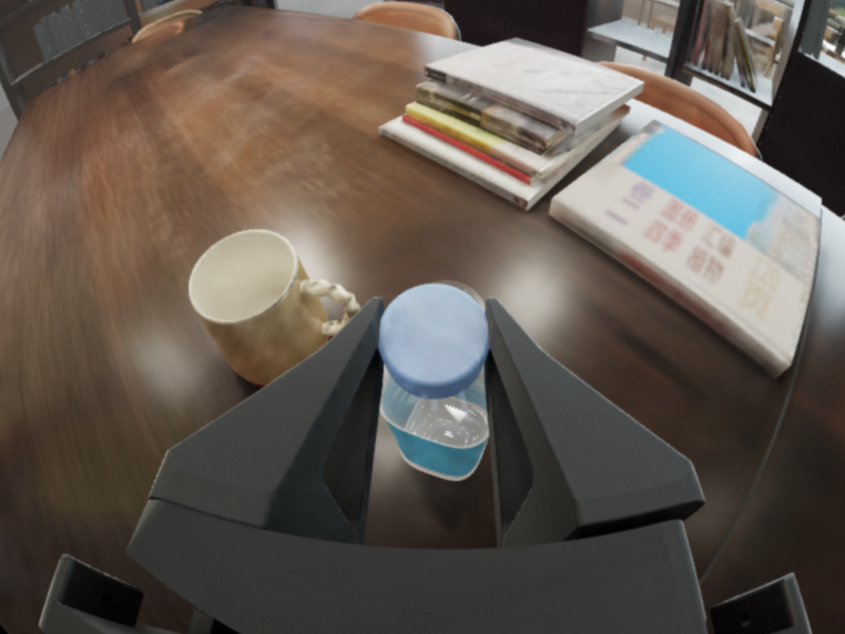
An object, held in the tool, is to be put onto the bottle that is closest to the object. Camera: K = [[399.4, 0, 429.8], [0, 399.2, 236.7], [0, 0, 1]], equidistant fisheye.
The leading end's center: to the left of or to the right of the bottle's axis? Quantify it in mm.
left, 4 mm
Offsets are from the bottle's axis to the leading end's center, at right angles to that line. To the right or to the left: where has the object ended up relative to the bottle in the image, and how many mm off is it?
To the left, 4 mm
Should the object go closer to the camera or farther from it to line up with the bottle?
Farther
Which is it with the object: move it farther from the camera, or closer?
Move it farther from the camera, 17 mm.
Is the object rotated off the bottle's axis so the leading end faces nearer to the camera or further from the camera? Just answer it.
further
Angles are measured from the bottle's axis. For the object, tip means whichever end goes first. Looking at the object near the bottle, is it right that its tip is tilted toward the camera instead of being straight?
No
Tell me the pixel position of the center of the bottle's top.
[445, 310]
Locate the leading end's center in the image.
[434, 350]
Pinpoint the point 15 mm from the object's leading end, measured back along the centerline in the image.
[433, 333]
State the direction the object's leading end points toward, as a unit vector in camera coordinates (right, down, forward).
[0.02, 0.56, 0.83]
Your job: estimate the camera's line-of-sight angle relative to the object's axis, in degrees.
18°
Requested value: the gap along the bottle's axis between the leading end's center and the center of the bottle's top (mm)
4 mm
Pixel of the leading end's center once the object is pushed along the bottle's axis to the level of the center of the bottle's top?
[434, 356]
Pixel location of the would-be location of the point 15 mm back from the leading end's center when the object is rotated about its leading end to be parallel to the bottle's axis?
[433, 323]
